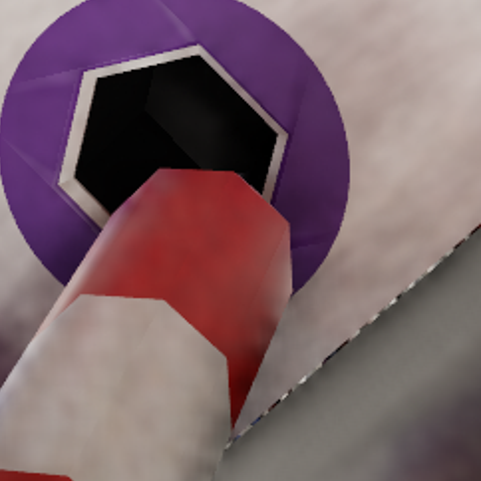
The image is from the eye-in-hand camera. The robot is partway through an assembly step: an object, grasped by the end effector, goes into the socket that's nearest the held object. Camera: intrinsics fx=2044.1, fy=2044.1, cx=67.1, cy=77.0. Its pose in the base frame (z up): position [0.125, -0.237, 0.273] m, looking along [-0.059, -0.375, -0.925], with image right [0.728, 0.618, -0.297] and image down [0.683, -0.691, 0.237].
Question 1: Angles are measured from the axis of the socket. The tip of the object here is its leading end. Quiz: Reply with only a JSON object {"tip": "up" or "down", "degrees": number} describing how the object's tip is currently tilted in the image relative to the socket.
{"tip": "up", "degrees": 8}

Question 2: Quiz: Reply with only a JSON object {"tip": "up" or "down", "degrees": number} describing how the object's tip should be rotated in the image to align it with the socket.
{"tip": "down", "degrees": 8}

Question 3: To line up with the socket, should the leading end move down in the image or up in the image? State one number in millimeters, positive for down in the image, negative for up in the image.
-3

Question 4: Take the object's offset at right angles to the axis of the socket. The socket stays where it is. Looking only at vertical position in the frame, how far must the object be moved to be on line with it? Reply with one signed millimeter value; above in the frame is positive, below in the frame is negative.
+3 mm

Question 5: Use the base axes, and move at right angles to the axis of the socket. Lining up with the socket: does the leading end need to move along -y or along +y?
-y

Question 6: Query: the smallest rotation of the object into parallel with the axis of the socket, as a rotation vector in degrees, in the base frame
[-6, -5, 0]

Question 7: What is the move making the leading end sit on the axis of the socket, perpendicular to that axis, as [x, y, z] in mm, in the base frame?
[-6.4, -1.0, 0.0]

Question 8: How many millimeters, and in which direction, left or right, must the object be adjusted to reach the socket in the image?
6 mm, left

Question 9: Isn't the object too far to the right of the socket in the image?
Yes

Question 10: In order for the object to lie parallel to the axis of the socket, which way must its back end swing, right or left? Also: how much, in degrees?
0°

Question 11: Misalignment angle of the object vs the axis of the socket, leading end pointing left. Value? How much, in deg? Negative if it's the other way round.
0

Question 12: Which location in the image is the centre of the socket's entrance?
(169, 162)

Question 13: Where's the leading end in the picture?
(225, 206)

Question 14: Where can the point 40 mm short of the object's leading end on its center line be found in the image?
(100, 443)

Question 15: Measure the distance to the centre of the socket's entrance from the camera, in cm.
18.6 cm

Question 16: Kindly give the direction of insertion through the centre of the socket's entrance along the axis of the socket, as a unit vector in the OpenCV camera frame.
[0.30, -0.24, 0.93]

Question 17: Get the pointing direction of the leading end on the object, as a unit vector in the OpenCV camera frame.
[0.30, -0.37, 0.88]

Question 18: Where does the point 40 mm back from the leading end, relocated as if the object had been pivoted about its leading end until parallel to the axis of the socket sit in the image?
(100, 371)

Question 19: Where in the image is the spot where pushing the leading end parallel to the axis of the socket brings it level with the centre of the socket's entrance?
(228, 203)
